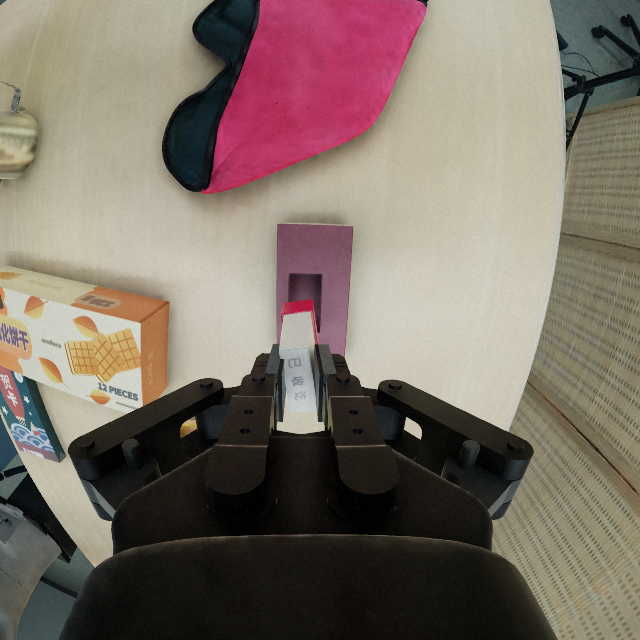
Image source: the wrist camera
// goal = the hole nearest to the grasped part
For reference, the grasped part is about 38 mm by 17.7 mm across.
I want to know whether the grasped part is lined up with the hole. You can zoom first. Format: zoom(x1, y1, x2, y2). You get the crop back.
zoom(220, 250, 380, 410)
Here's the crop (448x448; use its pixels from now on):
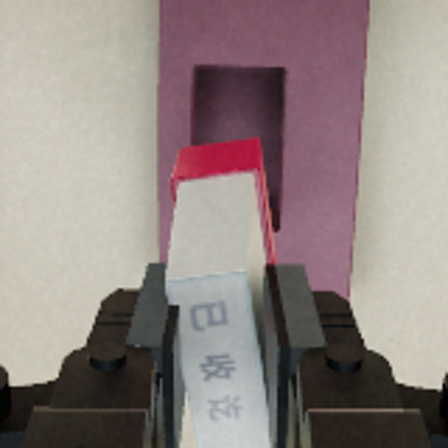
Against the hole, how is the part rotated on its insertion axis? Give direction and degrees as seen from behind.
Anticlockwise 9°
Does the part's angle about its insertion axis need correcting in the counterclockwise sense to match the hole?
No.
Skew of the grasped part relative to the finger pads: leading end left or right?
Right
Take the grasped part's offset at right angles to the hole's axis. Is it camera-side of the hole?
No.
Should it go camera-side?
Yes.
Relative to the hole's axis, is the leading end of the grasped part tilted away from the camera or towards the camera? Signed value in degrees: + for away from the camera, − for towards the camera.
1
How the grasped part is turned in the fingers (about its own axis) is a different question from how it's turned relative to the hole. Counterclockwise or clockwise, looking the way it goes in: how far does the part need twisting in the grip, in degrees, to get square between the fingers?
clockwise, 9 degrees
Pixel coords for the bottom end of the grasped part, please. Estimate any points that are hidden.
[231, 224]
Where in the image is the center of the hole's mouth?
[237, 150]
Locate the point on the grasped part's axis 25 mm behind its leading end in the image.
[228, 269]
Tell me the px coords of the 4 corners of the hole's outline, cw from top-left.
[192, 64], [287, 67], [280, 232], [190, 230]
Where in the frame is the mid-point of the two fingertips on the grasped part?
[225, 331]
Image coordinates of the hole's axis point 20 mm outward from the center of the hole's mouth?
[236, 175]
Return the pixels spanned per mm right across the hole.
3.9
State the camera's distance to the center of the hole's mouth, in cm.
23.0 cm
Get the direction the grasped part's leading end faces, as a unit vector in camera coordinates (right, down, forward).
[-0.03, -0.32, 0.95]
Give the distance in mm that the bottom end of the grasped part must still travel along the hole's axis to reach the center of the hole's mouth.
Hard to tell from this far: probably 15 to 39 mm. A closer look would help.
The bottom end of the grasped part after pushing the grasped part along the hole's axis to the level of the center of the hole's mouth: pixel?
[234, 177]
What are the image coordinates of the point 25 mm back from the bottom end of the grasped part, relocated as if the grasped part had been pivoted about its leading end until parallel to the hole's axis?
[228, 270]
